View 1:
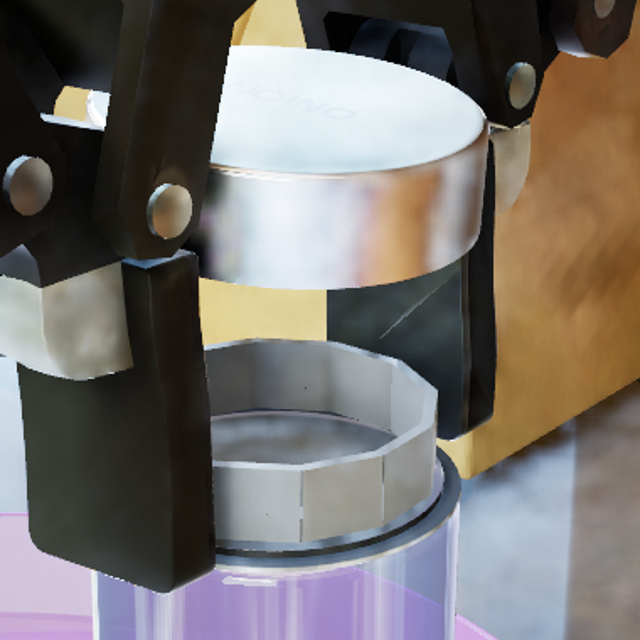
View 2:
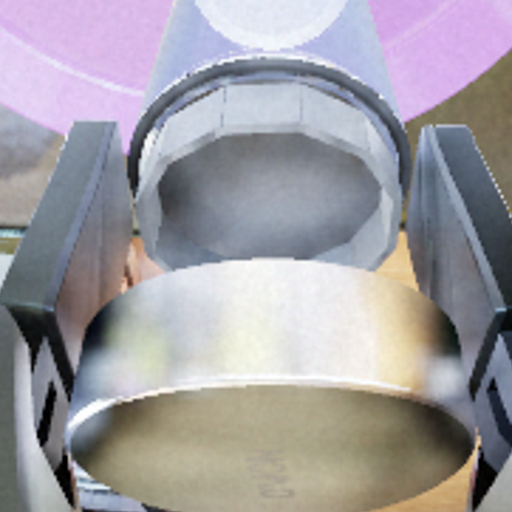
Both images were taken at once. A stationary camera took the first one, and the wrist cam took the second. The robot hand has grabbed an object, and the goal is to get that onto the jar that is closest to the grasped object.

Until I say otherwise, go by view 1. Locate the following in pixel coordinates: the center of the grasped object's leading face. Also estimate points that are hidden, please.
(284, 212)
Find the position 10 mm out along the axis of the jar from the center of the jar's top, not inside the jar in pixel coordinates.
(277, 318)
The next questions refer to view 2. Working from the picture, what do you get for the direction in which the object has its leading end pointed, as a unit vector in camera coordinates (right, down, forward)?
[0.01, -0.62, 0.78]
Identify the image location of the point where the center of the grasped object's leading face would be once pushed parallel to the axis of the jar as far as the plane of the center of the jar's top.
(271, 234)
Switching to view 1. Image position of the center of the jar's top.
(276, 399)
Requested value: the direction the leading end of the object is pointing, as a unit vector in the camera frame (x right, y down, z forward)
[-0.10, 0.90, 0.43]
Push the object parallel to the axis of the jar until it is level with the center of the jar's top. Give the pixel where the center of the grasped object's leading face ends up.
(283, 400)
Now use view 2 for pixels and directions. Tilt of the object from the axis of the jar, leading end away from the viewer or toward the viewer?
toward
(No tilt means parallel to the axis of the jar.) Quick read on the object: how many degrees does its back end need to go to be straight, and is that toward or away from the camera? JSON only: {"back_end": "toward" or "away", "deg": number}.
{"back_end": "toward", "deg": 3}
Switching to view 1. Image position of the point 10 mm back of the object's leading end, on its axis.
(289, 126)
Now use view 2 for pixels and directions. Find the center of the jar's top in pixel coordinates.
(268, 230)
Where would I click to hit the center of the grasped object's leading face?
(271, 373)
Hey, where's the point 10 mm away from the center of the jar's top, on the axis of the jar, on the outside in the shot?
(268, 286)
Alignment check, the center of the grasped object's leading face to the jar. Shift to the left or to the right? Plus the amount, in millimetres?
left, 0.4 mm
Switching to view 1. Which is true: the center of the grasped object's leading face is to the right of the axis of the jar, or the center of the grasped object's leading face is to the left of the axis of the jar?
right
